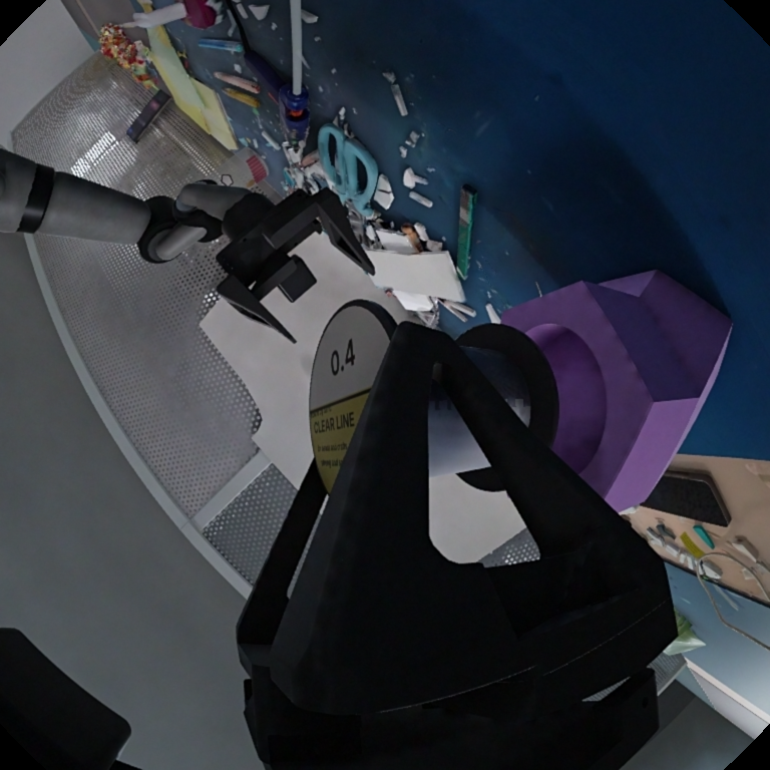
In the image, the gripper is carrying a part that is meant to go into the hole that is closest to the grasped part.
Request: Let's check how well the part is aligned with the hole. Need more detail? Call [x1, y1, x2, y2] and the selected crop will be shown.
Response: [240, 230, 640, 630]
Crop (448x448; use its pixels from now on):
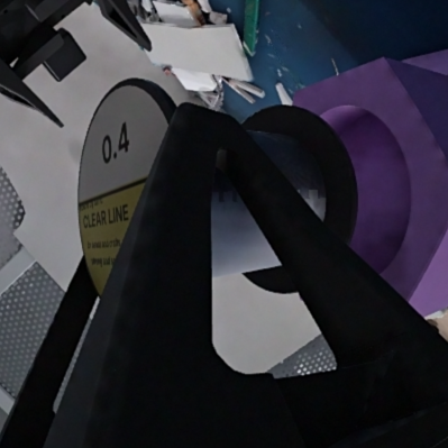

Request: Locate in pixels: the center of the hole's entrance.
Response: (341, 195)

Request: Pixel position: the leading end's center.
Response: (278, 199)

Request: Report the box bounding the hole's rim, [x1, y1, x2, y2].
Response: [290, 106, 411, 284]

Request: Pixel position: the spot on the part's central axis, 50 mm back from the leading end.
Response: (160, 203)

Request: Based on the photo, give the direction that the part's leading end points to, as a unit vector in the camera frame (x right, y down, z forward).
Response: [0.86, 0.02, 0.52]

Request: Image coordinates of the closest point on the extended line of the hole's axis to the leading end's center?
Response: (277, 198)

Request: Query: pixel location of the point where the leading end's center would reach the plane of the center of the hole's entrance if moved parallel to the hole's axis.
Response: (342, 196)

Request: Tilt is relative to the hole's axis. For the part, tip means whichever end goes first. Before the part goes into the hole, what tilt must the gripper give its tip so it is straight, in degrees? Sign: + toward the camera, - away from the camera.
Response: +14°

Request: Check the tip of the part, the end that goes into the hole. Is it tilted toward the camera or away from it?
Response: Away from it

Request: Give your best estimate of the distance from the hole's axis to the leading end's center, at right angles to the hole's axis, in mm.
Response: 1 mm
